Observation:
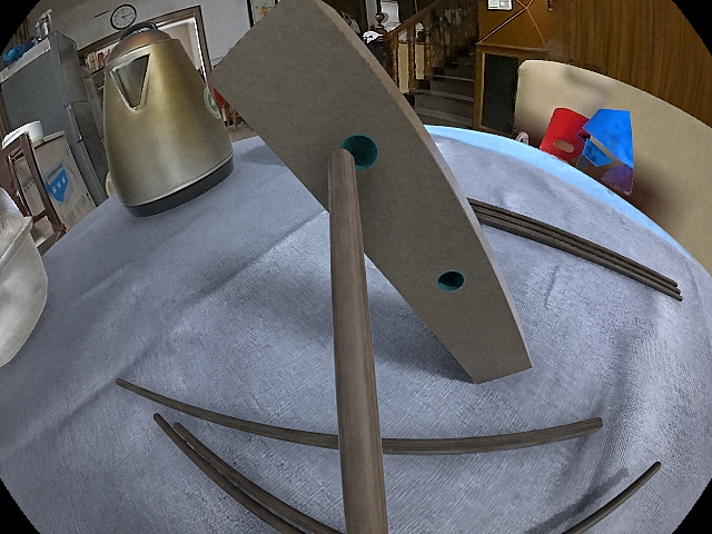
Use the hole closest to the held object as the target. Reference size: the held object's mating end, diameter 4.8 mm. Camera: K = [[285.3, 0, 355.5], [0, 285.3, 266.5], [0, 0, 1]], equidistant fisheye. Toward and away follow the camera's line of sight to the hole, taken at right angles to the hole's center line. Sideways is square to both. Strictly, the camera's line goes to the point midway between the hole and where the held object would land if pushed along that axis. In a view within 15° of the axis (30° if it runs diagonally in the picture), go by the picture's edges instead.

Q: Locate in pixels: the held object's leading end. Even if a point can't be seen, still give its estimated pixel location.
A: [341, 155]
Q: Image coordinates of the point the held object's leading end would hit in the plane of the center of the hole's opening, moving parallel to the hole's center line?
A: [344, 149]
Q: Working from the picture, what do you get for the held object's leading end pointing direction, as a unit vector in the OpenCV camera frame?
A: [-0.07, -0.90, 0.44]
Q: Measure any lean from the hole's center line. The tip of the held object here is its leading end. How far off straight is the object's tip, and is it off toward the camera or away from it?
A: 17°, toward the camera
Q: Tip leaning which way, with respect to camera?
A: Toward the camera.
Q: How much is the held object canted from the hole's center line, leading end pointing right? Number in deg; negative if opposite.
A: -18
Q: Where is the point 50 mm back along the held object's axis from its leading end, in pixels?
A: [362, 474]
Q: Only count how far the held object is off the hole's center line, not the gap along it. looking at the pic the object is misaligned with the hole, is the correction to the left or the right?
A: to the right
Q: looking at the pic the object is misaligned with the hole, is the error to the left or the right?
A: to the left
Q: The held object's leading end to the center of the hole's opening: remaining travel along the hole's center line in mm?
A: 4 mm
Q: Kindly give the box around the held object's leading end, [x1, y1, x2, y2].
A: [328, 145, 353, 164]
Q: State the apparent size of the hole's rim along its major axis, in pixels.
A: 36 px
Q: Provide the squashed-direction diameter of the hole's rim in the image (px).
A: 33 px
